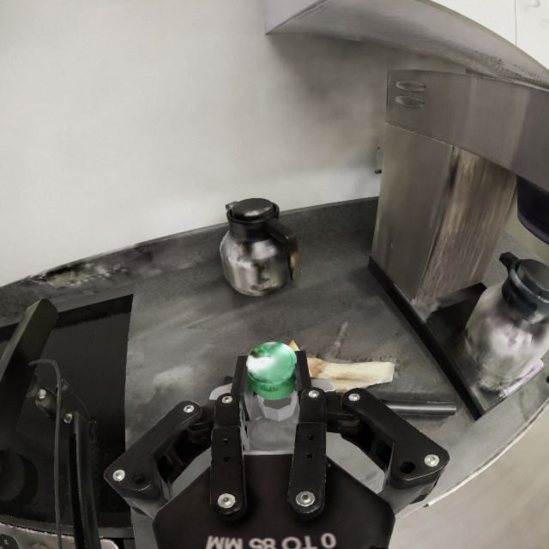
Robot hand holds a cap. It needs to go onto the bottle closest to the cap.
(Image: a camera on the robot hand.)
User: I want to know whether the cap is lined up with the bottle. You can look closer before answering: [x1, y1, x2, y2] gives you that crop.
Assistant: [220, 340, 320, 440]
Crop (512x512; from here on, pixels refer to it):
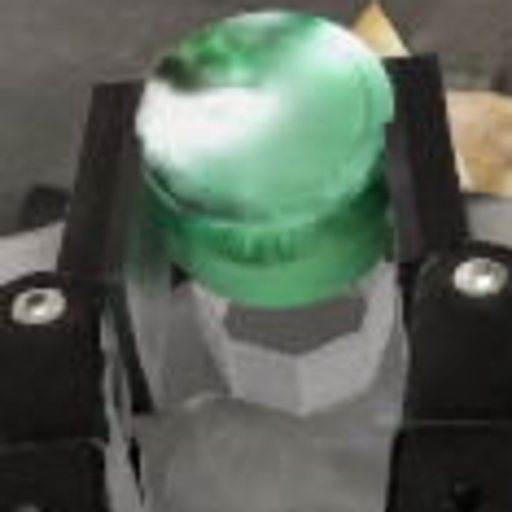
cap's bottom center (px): (281, 201)
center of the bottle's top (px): (292, 279)
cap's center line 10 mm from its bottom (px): (271, 158)
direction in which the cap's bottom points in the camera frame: [0.11, 0.79, 0.60]
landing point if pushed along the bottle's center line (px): (285, 239)
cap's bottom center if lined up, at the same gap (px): (287, 242)
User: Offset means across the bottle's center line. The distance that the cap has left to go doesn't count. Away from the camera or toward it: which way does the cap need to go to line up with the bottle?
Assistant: toward
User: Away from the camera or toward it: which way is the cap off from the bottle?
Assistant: away
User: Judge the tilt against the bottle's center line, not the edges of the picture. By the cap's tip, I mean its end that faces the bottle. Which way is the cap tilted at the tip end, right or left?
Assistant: Right
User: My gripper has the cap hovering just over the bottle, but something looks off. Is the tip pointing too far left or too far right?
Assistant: Too far right.
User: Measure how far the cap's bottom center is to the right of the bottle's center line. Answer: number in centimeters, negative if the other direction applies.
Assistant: -0.03
